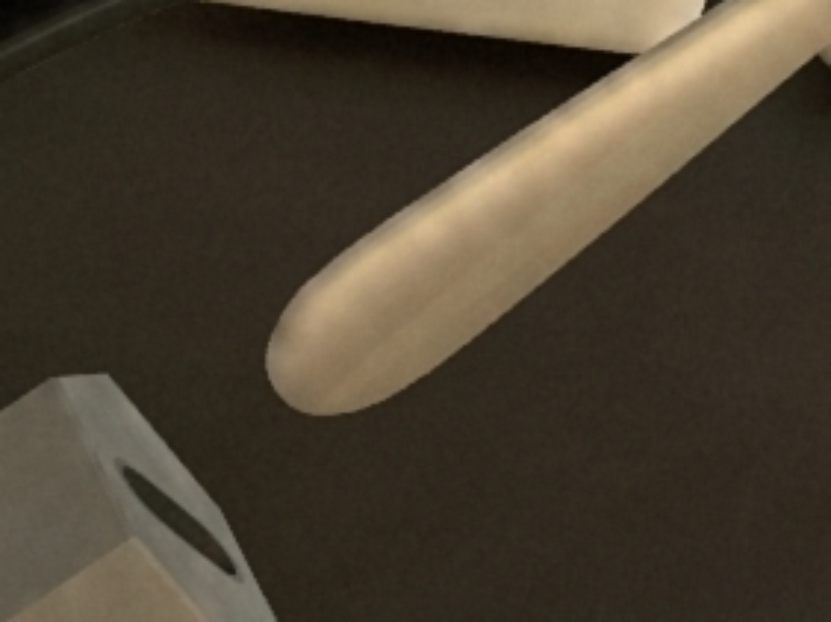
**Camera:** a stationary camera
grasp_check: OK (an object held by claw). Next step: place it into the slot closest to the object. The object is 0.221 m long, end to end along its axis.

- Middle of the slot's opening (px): (180,521)
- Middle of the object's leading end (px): (278,393)
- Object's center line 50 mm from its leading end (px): (714,72)
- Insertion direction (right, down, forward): [-0.83, 0.55, 0.07]
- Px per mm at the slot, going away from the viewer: 2.2
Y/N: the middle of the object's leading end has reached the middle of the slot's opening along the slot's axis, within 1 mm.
No
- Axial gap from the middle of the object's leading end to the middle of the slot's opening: 14.0 mm
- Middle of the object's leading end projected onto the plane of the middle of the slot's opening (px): (152,477)
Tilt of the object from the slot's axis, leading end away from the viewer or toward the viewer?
Toward
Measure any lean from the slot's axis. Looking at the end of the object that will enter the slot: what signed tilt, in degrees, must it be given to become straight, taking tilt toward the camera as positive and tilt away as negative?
-8°
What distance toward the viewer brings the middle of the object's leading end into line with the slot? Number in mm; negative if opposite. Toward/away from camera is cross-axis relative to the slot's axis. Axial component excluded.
0.7
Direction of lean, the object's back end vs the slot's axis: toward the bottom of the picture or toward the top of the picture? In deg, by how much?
Up, 3 degrees
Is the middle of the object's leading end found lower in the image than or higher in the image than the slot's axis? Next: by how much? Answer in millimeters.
Higher, 4.8 mm
